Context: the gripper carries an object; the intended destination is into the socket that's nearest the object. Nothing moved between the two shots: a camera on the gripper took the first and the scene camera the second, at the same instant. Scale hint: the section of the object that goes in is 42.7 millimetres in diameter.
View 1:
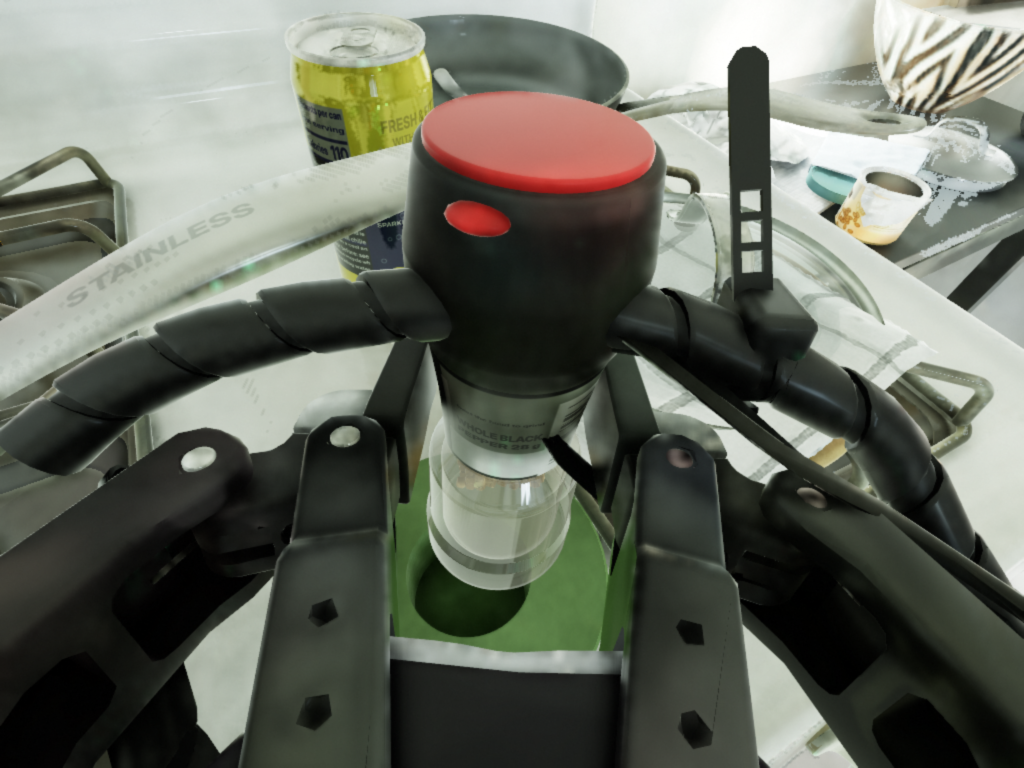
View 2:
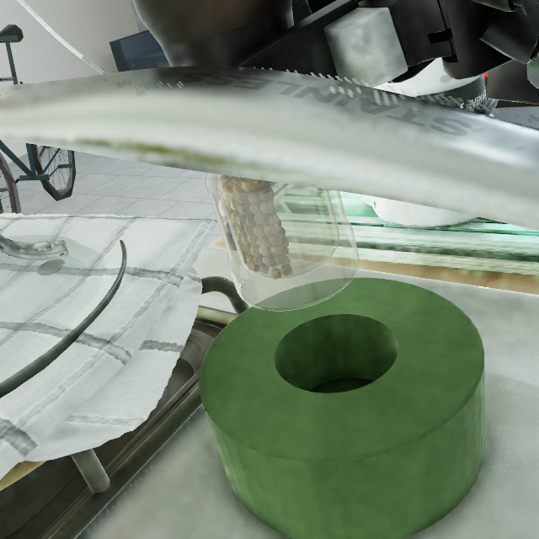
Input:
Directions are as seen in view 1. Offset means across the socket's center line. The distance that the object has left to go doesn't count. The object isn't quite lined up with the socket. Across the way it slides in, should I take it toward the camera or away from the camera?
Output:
toward
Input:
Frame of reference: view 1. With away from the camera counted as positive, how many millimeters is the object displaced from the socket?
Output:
3.9 mm
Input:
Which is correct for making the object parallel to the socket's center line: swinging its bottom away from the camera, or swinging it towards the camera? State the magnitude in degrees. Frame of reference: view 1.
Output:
4 deg away
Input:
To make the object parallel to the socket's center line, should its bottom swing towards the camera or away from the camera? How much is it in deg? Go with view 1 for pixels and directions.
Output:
4 deg away
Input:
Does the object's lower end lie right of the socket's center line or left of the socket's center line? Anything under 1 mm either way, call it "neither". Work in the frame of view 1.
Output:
Right
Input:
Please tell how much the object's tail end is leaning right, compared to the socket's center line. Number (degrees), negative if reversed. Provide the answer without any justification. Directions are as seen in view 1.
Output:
1
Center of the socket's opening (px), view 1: (469, 569)
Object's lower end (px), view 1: (497, 525)
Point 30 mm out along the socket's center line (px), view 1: (468, 535)
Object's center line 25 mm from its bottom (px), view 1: (501, 482)
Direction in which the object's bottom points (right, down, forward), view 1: [-0.07, 0.68, 0.73]
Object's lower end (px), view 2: (298, 276)
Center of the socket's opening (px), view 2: (334, 350)
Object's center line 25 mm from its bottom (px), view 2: (279, 211)
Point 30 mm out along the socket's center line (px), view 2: (322, 277)
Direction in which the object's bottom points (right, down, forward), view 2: [0.26, 0.84, 0.48]
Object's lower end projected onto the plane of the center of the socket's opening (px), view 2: (311, 343)
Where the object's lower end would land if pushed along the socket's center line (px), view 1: (494, 558)
